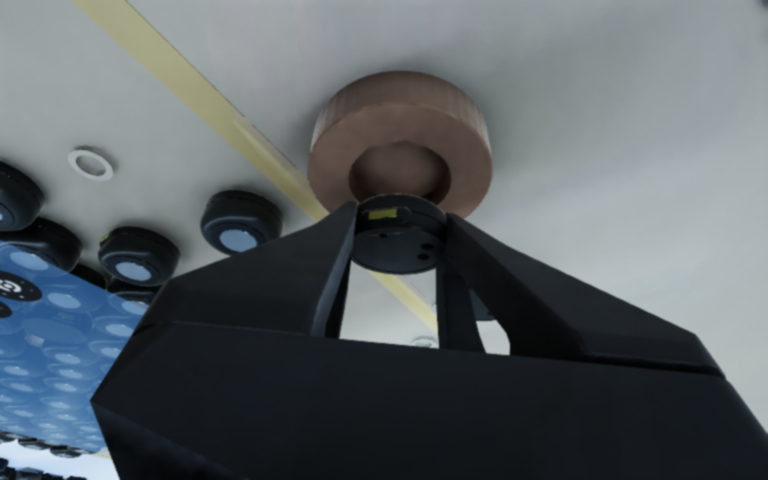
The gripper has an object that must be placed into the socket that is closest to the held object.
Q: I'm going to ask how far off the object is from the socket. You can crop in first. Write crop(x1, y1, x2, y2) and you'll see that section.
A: crop(290, 110, 500, 320)
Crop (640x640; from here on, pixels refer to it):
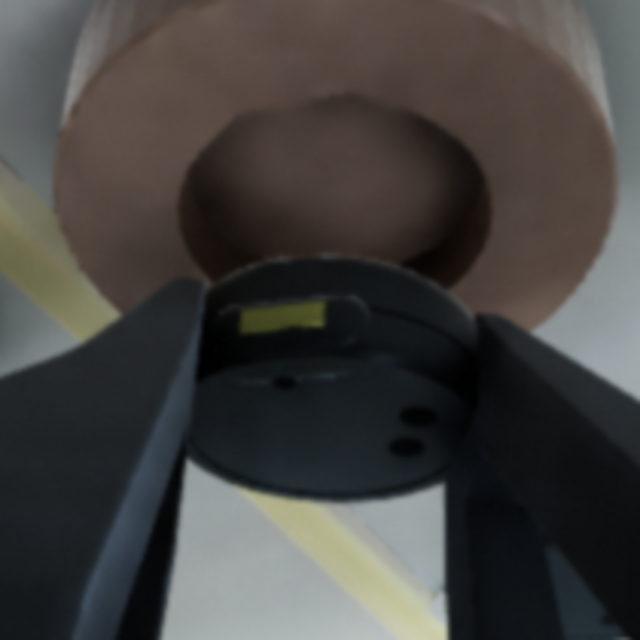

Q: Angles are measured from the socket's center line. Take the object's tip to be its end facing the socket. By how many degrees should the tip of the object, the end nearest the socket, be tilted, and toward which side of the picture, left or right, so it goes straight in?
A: 1.8° to the left

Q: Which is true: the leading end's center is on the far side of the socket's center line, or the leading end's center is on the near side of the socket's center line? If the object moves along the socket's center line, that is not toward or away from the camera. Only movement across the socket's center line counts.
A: far side

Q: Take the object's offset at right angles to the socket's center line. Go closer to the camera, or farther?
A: Closer.

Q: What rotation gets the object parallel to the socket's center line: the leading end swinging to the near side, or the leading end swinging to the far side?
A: far side

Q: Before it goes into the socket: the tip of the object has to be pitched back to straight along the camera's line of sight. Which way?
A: Away from the lens

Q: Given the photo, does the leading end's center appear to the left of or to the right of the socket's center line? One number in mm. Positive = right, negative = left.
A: 0
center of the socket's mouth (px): (333, 218)
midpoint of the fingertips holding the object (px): (329, 354)
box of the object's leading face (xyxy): [196, 241, 466, 386]
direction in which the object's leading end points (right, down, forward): [0.06, -0.87, 0.48]
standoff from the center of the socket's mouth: 11 mm
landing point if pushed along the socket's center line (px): (332, 235)
